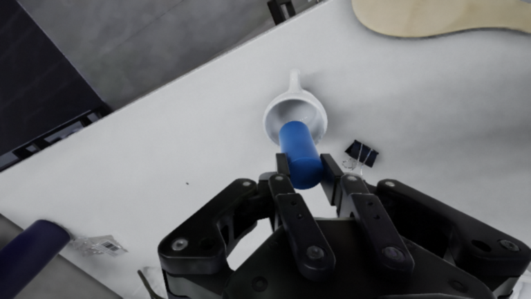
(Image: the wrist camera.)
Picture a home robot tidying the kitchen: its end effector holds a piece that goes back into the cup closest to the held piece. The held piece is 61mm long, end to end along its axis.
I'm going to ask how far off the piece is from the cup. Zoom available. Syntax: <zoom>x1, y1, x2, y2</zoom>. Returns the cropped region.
<zoom>230, 60, 360, 190</zoom>
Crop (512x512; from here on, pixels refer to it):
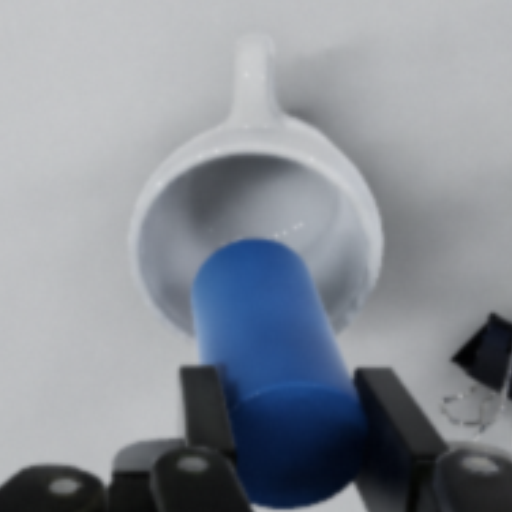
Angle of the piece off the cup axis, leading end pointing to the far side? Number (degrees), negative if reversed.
4
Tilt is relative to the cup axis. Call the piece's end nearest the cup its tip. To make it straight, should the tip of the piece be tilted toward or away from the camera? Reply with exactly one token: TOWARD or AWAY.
TOWARD
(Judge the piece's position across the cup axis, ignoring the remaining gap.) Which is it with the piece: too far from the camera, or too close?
Too far from the camera, 2.6 mm.
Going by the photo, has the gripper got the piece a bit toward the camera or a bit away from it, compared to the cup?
A bit away from the camera, 2.6 mm.
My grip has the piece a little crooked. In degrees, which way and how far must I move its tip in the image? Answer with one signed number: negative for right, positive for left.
-11°
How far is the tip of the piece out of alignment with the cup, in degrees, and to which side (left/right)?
11 degrees, left
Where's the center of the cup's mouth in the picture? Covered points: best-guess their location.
(250, 262)
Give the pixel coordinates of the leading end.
(251, 293)
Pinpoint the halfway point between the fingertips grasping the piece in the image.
(280, 412)
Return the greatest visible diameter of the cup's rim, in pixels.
228 px
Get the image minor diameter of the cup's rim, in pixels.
199 px
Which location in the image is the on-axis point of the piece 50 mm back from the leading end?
(282, 415)
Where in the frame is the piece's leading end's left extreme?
(191, 288)
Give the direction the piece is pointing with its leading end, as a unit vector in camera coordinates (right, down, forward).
[-0.01, -0.52, 0.85]
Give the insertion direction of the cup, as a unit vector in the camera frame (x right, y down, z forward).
[0.19, -0.56, 0.81]
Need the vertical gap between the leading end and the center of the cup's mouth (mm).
10.4 mm
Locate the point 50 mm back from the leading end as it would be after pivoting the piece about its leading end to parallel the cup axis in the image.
(229, 424)
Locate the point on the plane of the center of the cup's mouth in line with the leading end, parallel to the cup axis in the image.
(255, 272)
